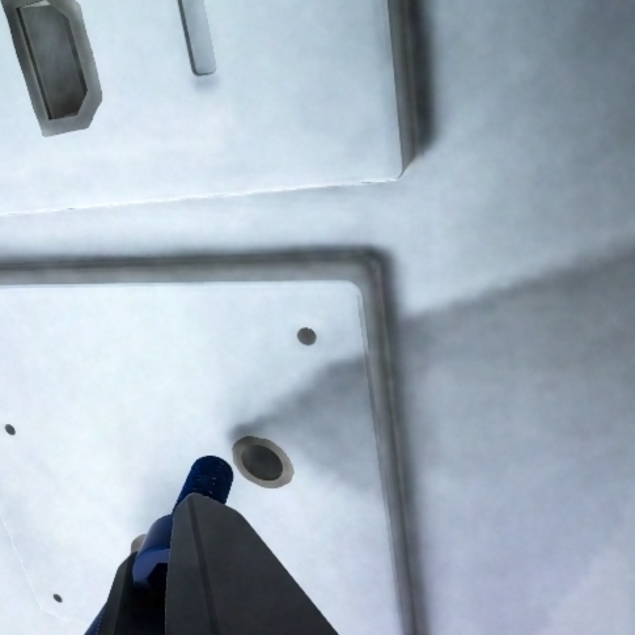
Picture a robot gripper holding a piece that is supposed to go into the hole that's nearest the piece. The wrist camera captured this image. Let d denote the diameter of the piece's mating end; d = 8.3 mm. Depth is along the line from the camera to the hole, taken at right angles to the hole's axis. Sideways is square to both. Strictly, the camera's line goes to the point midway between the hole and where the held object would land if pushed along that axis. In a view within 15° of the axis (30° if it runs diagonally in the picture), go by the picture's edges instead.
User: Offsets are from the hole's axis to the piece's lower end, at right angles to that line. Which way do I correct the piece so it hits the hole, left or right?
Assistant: right
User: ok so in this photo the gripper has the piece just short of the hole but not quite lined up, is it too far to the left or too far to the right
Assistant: too far to the left
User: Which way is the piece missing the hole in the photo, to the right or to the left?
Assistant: It's missing it to the left.
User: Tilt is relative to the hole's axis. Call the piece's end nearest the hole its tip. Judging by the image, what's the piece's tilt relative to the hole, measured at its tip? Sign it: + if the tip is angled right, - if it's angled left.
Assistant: -8°
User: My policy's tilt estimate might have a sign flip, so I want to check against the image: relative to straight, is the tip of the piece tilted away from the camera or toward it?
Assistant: The tip is tilted away from the camera.
